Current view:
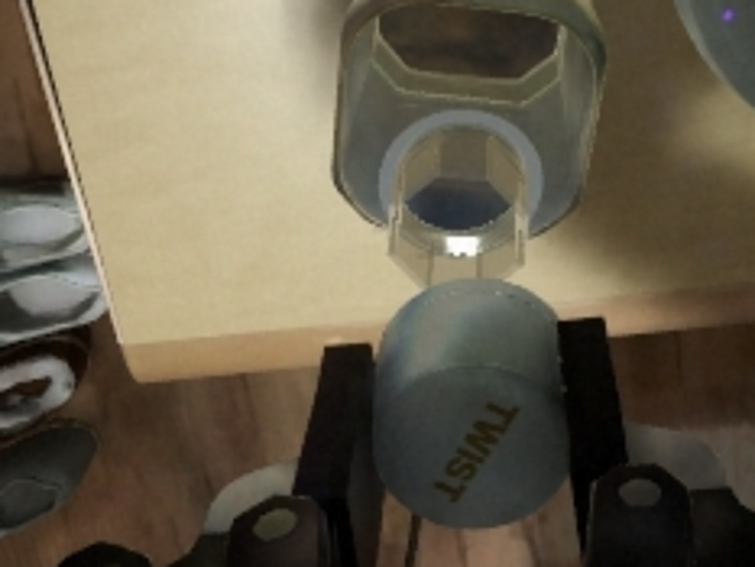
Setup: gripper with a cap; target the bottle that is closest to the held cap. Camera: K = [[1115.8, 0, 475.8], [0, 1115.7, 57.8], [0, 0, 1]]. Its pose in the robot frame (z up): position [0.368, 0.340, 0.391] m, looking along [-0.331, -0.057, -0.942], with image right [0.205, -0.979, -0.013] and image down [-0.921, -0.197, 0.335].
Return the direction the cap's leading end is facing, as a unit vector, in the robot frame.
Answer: [-0.01, 0.00, -1.00]
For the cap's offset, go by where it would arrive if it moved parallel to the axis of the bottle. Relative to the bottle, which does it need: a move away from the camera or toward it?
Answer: toward
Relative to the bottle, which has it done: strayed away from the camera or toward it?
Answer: away
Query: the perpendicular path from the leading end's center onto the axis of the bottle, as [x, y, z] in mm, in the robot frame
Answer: [9.6, 5.3, 0.0]
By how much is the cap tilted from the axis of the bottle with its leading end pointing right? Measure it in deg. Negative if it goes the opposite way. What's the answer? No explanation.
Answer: 0
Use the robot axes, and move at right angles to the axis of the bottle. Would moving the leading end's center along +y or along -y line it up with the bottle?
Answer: +y
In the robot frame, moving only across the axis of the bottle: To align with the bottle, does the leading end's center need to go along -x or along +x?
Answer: +x
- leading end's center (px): (474, 363)
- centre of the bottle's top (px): (458, 235)
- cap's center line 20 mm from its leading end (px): (472, 444)
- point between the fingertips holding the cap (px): (473, 381)
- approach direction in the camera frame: [0.01, -0.34, 0.94]
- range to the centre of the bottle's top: 20.1 cm
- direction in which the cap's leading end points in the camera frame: [0.01, -0.32, 0.95]
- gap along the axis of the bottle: 0.0234 m
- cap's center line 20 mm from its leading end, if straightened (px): (472, 445)
